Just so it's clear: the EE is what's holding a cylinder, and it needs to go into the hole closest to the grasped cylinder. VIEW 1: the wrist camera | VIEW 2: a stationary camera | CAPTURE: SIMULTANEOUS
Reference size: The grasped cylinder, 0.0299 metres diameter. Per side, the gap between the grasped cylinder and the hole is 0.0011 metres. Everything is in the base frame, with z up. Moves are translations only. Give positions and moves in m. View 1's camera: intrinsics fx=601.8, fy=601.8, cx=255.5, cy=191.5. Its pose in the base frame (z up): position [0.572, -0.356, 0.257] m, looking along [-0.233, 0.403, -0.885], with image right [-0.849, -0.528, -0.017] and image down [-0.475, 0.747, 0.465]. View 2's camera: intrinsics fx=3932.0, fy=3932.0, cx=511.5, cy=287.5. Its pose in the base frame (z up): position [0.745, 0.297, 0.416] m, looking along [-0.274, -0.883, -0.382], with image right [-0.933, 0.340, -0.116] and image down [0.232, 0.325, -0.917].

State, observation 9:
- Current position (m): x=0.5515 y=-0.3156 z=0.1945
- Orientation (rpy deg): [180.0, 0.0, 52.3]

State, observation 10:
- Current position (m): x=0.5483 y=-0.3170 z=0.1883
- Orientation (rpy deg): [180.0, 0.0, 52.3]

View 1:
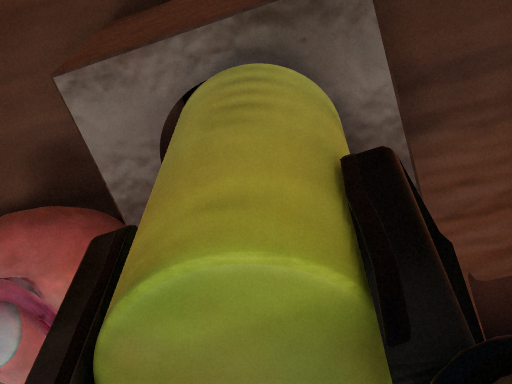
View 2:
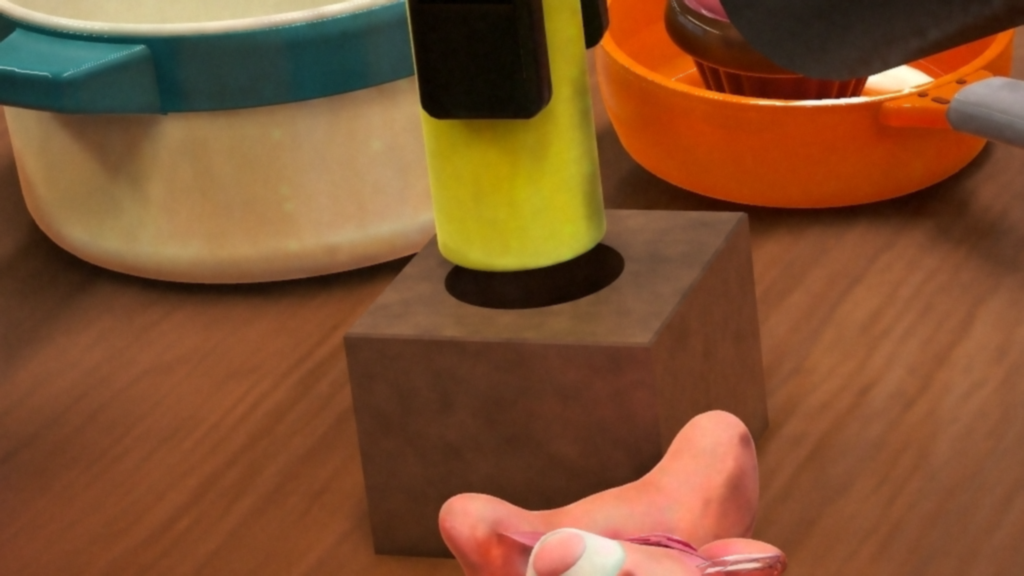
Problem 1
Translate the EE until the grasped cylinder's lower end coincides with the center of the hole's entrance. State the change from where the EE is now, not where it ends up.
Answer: x=0.0002 y=0.0051 z=-0.0046
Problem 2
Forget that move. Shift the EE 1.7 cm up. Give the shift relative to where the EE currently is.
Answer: x=0.0000 y=0.0000 z=0.0170
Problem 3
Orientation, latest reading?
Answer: [180.0, 0.0, 52.3]
